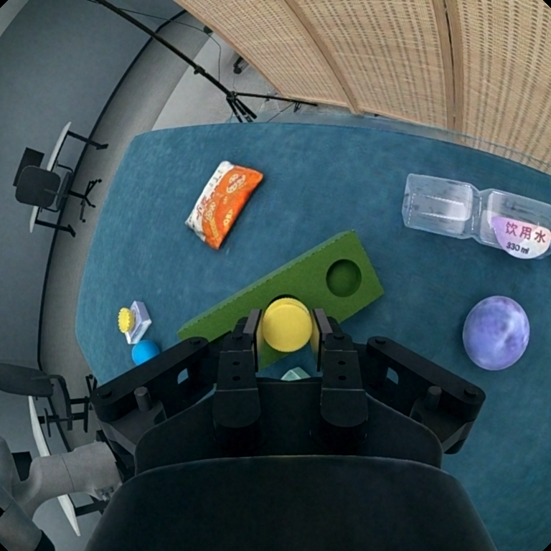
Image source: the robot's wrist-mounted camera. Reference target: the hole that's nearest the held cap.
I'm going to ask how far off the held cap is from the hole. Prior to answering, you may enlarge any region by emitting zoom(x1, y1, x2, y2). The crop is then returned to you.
zoom(250, 270, 350, 370)
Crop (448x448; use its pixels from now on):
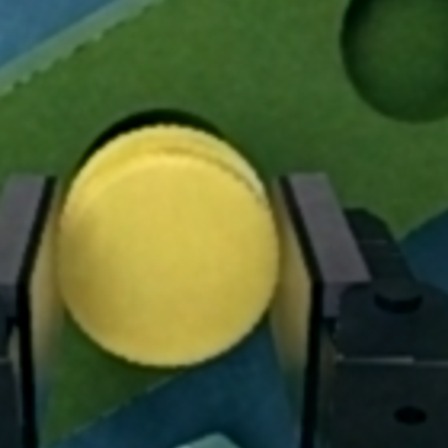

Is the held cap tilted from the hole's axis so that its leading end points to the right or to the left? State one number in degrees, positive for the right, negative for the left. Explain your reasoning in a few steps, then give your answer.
Leading end at [166, 227]
10 mm back along its center line: [167, 244]
If it were straight, that would be at [177, 245]
The difference has a component of 10.6 px to the left
At about 7.22 px/mm, that's 10.6 / 7.22 = 1.5 mm
Its back end leans asin(1.5 / 10) = 9° that way, so its leading end points to the right
So: 9

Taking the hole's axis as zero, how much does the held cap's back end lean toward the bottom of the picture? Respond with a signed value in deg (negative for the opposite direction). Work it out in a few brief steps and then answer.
Leading end at [166, 227]
10 mm back along its center line: [167, 244]
If it were straight, that would be at [177, 245]
The difference has a component of 0.6 px toward the top of the picture
At about 7.01 px/mm, that's 0.6 / 7.01 = 0.1 mm
Its back end leans asin(0.1 / 10) = 1° that way, so its leading end points toward the bottom of the picture
So: -1

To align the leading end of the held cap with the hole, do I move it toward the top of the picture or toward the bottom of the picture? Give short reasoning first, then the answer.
Leading end at [166, 227], hole at [161, 196]
Gap along the axis ≈ 34.1 mm
Pushed straight in, it lands at [137, 178]
Its miss has a component of 18.6 px toward the top of the picture
Scale that way ≈ 5.61 px/mm
Offset = 18.6 / 5.61 = 3.3 mm
So: down
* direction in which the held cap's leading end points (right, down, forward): [0.04, -0.07, 1.00]
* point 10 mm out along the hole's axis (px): [170, 209]
